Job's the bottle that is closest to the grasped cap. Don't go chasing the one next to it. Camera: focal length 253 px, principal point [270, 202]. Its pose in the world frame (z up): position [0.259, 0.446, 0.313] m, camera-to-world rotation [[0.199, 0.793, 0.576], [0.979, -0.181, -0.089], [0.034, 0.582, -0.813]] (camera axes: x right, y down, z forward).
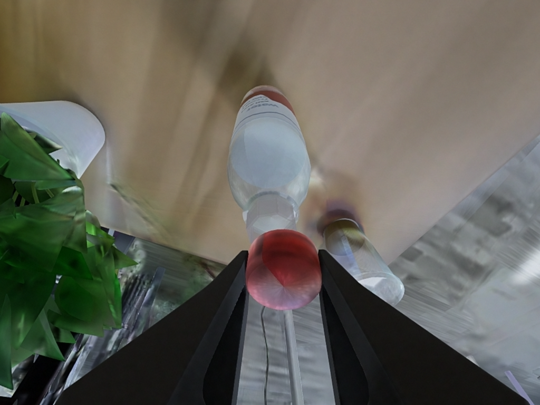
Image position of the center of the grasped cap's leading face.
[283, 257]
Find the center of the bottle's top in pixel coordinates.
[271, 232]
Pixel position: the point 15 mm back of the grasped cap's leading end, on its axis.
[283, 282]
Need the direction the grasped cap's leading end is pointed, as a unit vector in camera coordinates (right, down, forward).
[0.03, -0.51, 0.86]
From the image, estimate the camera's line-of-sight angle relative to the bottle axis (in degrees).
42°
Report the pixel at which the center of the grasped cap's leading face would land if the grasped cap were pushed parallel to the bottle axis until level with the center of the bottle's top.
[280, 232]
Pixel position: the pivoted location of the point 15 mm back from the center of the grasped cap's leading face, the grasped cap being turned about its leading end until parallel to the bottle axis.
[285, 284]
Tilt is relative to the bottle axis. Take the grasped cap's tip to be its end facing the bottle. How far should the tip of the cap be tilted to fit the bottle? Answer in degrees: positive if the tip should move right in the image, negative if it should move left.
-3°
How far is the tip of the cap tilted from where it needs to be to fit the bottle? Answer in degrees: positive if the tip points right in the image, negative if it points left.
+3°
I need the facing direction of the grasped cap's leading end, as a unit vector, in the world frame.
[0.10, 0.04, -0.99]
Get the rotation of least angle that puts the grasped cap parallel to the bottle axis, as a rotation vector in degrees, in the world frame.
[-2, 6, 0]
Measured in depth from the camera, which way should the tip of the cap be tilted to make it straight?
Toward the camera
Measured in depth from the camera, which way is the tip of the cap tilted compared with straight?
Away from the camera
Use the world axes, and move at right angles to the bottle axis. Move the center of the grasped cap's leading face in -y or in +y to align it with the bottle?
-y
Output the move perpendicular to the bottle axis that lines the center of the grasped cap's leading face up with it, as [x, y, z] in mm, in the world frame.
[-1.0, -4.5, 0.0]
